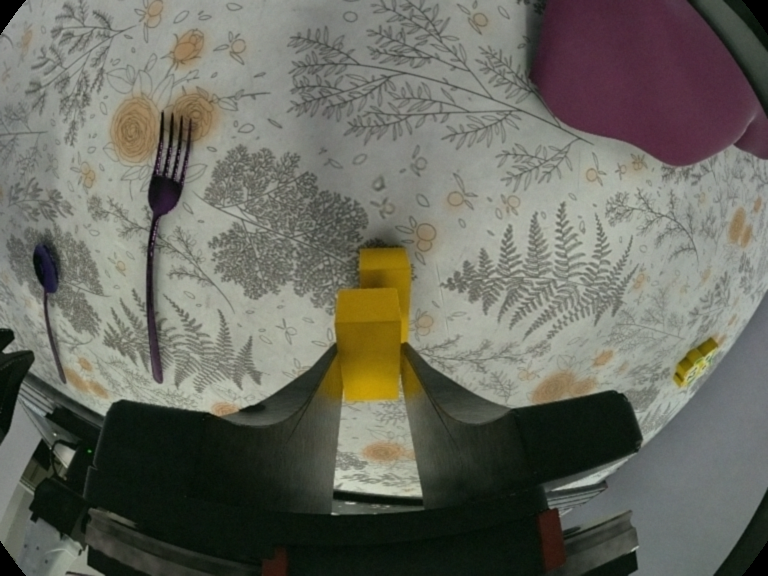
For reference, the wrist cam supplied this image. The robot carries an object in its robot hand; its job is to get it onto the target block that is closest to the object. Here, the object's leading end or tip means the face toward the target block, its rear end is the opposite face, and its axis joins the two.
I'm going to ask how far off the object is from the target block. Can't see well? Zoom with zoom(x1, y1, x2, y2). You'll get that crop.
zoom(280, 250, 460, 430)
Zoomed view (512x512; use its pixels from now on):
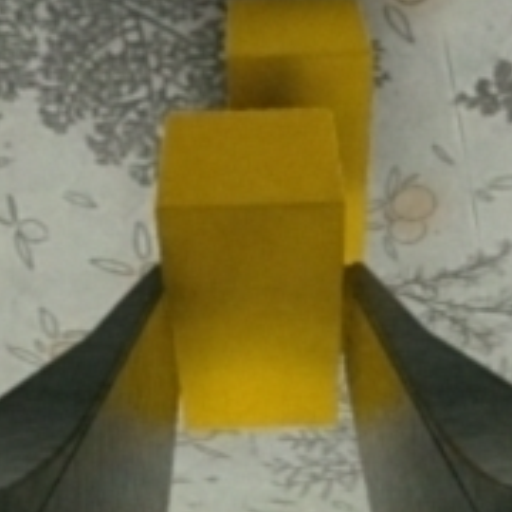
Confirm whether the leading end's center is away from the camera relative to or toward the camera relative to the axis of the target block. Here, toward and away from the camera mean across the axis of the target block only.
Away
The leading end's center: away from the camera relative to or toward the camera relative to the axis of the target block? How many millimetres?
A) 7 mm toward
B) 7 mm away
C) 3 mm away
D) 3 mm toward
C
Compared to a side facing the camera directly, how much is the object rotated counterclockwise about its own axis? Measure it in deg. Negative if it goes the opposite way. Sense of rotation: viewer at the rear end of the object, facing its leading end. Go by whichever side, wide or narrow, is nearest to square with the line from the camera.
+1
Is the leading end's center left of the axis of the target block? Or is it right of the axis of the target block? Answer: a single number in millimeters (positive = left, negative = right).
+9
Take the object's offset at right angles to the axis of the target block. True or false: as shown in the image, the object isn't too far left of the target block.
False
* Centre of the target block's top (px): (300, 174)
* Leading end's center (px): (253, 230)
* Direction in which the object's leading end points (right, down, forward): [-0.05, -0.53, 0.84]
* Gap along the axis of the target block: 11 mm
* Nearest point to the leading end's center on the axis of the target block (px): (304, 212)
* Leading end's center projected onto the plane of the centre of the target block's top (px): (252, 191)
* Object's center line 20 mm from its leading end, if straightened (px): (255, 309)
